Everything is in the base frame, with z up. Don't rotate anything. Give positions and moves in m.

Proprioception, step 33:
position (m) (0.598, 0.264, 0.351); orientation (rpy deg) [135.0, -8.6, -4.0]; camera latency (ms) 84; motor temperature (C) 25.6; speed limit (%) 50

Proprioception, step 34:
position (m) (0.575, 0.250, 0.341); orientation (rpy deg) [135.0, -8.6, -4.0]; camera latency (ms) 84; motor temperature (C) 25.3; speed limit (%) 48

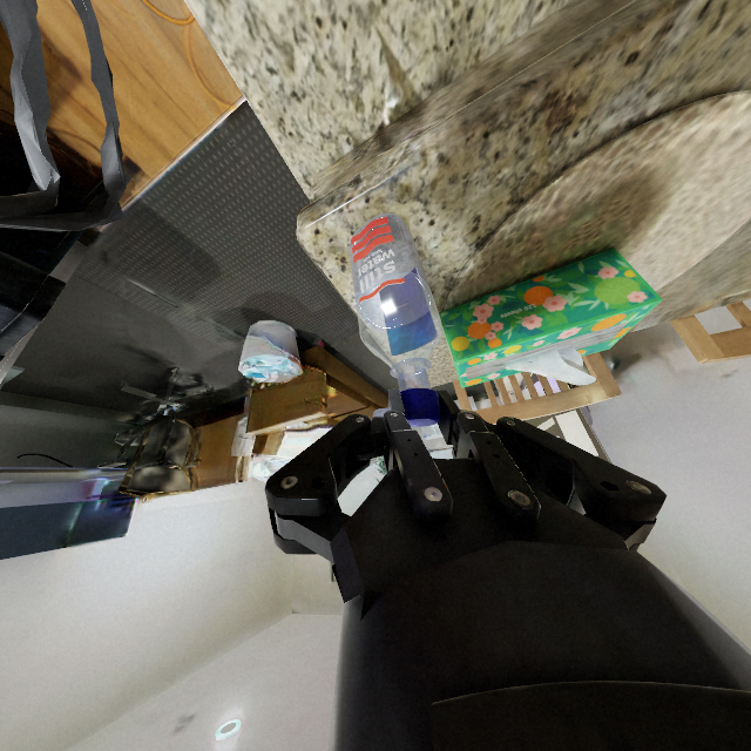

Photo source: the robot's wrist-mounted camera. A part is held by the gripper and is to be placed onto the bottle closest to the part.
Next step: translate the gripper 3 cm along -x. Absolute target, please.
(0.545, 0.250, 0.341)
